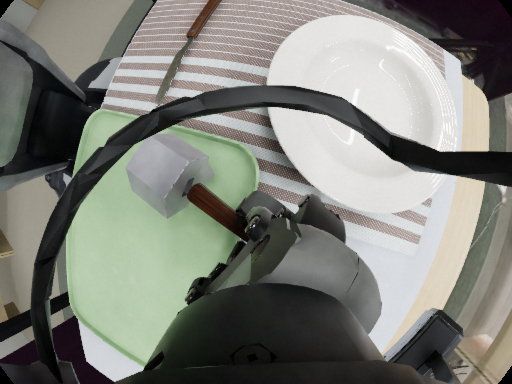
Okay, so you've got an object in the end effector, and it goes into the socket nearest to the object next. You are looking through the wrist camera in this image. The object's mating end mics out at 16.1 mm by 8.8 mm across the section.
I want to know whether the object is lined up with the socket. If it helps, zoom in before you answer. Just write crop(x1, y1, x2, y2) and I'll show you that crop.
crop(160, 150, 260, 250)
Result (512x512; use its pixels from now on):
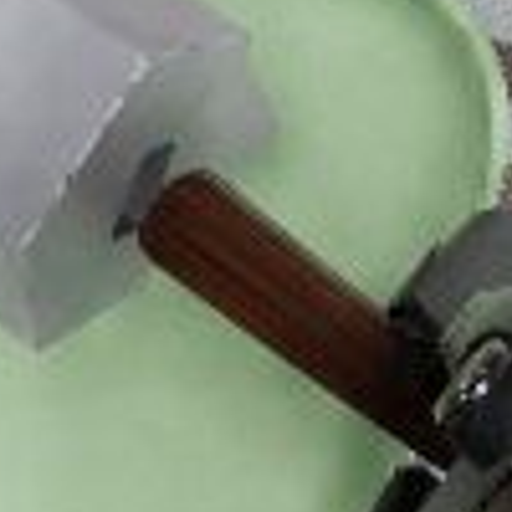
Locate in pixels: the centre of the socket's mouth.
(142, 192)
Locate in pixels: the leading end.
(160, 199)
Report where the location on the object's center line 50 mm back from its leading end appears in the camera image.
(413, 391)
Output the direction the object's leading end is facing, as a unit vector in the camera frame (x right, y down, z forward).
[-0.79, -0.61, -0.12]
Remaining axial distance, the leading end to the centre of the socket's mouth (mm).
3.4 mm
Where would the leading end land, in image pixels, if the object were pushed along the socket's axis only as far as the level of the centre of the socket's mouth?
(143, 188)
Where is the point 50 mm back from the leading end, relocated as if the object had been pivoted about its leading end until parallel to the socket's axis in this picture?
(428, 377)
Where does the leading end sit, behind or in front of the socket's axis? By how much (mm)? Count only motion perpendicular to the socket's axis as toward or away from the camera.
Unclear from this view: somewhere between 8.0 mm in front and 3.0 mm behind. I'd look again from closer, or from another side.
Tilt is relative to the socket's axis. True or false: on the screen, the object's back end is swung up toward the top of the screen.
False
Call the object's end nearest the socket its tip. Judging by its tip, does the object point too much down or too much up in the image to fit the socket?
up
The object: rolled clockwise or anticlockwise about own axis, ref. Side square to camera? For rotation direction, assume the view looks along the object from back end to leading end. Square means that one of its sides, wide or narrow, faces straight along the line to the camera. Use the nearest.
Anticlockwise
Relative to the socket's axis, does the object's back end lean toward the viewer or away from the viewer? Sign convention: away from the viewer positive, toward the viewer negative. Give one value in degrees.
12.4
